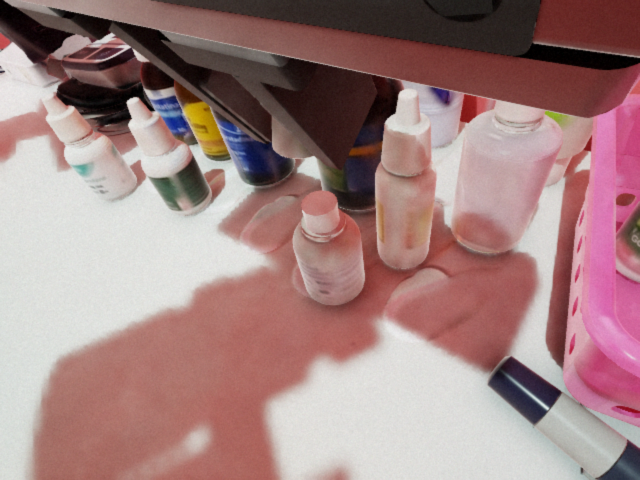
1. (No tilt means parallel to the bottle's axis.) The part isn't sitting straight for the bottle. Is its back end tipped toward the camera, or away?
Away
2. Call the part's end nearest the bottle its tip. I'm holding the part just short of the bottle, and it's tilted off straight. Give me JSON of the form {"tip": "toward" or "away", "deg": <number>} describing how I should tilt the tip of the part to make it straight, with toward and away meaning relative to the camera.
{"tip": "away", "deg": 3}
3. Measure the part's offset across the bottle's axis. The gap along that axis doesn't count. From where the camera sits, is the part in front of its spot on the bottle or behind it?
behind
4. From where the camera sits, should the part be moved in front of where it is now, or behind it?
in front
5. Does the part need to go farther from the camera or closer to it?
Closer to the camera, by 5 mm.
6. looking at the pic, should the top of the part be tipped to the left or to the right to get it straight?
left
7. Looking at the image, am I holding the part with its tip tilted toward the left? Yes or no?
Yes
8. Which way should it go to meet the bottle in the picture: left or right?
Right
